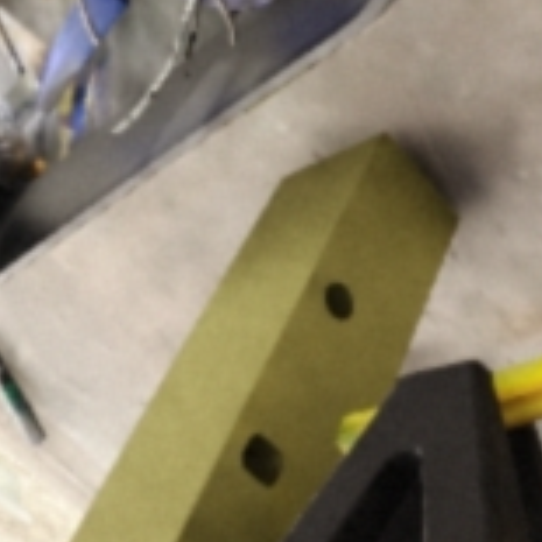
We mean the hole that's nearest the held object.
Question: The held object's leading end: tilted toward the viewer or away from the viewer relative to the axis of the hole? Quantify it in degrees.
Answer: Toward, 5°
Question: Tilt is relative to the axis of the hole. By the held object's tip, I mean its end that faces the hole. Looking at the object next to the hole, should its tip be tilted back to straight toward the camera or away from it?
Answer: Its tip should be tilted back away from the camera.
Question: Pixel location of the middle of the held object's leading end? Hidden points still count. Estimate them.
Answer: (350, 442)
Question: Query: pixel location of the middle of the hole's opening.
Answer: (263, 460)
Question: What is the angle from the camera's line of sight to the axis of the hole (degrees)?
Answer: 41°
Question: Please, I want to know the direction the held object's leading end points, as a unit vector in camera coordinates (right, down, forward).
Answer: [-0.81, 0.39, 0.44]
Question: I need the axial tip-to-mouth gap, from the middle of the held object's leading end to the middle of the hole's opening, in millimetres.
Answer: 20.8 mm
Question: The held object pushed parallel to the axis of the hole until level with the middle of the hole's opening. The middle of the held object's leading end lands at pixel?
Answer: (263, 457)
